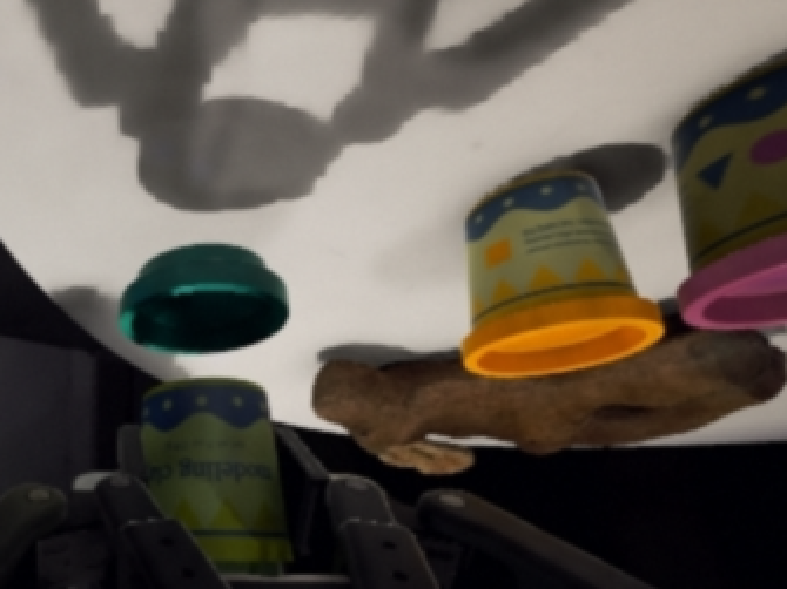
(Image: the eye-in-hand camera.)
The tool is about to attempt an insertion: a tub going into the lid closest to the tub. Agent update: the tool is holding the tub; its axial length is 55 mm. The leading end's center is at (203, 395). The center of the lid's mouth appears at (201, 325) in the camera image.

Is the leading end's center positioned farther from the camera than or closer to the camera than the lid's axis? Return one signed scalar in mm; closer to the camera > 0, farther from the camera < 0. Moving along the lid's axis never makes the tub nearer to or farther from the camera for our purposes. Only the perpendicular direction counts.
-6

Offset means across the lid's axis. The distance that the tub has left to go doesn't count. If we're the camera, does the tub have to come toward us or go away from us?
toward us
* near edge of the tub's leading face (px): (203, 375)
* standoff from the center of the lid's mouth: 21 mm
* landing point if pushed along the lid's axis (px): (201, 332)
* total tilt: 0.6 degrees
